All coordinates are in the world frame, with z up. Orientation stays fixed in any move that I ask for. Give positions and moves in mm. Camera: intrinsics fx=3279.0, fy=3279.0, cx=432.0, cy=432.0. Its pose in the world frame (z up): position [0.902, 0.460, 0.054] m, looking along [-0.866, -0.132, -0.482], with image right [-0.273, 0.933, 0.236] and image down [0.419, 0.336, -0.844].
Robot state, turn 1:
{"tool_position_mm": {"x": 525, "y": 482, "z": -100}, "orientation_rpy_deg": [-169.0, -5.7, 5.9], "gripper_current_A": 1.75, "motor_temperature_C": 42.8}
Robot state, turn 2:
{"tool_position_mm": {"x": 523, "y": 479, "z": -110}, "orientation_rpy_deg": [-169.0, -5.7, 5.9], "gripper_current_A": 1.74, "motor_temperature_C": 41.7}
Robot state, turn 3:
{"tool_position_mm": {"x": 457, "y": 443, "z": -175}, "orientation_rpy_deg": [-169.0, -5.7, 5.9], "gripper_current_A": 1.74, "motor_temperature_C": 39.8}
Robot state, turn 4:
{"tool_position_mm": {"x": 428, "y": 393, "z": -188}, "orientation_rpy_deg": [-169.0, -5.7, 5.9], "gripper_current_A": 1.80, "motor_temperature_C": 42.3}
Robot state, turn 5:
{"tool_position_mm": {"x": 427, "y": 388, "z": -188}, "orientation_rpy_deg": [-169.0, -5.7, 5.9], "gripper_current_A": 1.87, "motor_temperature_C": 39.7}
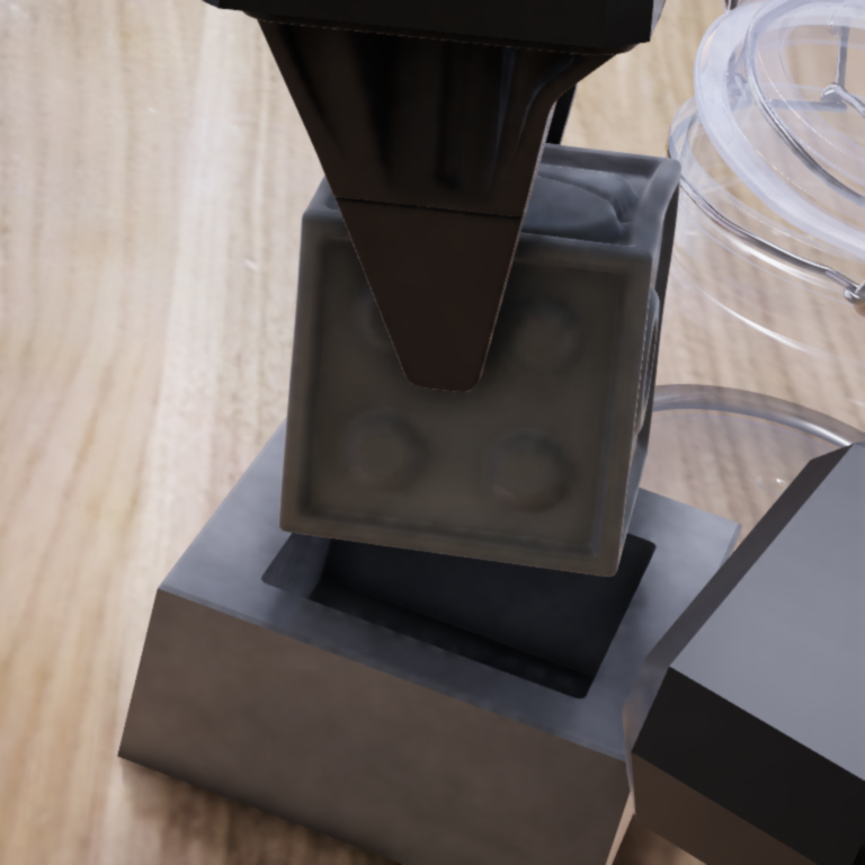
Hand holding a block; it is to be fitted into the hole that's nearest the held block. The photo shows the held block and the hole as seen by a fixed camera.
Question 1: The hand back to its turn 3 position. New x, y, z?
{"x": 457, "y": 443, "z": -175}
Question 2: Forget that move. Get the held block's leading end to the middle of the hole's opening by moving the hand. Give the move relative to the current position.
{"x": 1, "y": 3, "z": -12}
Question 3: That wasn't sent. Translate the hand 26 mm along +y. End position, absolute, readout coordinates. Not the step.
{"x": 427, "y": 414, "z": -188}
